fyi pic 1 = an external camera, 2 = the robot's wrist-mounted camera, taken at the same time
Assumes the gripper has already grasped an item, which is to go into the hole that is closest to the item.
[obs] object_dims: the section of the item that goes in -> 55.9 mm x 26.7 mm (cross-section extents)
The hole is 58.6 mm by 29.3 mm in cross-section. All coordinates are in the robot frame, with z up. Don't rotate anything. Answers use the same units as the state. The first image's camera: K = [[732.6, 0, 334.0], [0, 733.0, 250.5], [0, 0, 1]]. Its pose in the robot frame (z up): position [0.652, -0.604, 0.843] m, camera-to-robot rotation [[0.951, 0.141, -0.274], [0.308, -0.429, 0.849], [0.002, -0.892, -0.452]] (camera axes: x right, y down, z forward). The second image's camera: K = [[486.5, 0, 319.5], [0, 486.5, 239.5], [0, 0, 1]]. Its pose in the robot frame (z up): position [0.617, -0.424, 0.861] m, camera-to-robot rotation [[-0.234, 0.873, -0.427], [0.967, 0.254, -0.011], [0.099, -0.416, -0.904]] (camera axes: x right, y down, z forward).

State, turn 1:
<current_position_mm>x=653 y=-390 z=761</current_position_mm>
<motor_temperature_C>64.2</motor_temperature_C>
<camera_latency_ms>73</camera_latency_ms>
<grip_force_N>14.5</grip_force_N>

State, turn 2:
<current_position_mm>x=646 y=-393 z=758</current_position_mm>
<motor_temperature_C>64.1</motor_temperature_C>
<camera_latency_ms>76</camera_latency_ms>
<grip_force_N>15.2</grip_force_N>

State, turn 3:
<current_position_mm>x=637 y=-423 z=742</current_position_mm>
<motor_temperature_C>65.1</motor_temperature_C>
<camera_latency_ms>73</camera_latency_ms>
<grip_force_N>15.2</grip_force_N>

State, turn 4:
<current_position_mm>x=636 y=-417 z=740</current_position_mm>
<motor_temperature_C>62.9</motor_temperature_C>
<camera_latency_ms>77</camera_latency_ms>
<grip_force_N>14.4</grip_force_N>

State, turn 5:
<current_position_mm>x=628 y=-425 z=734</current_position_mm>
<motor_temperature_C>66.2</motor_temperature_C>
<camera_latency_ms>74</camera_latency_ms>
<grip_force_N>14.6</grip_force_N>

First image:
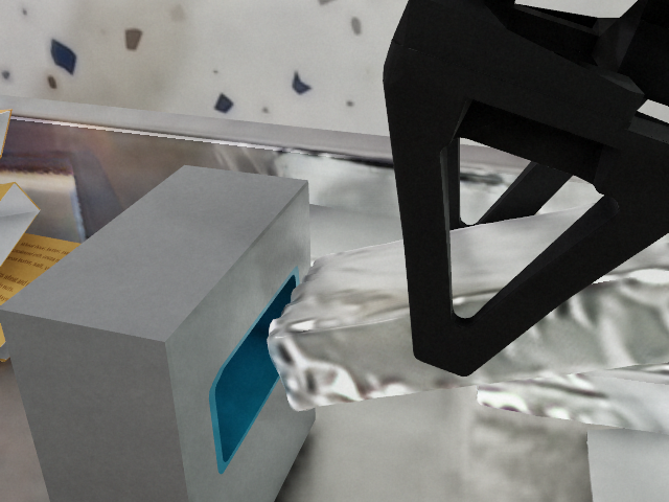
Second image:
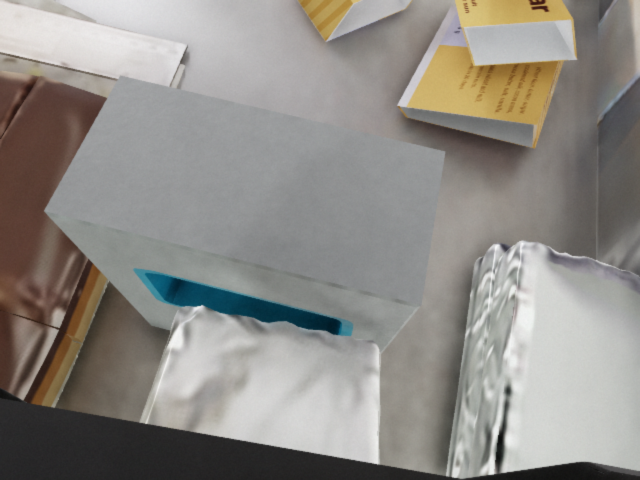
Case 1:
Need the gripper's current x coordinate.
628

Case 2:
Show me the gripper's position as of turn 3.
x=637 y=-423 z=742

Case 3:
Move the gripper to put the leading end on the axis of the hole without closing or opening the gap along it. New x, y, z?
x=628 y=-437 z=728
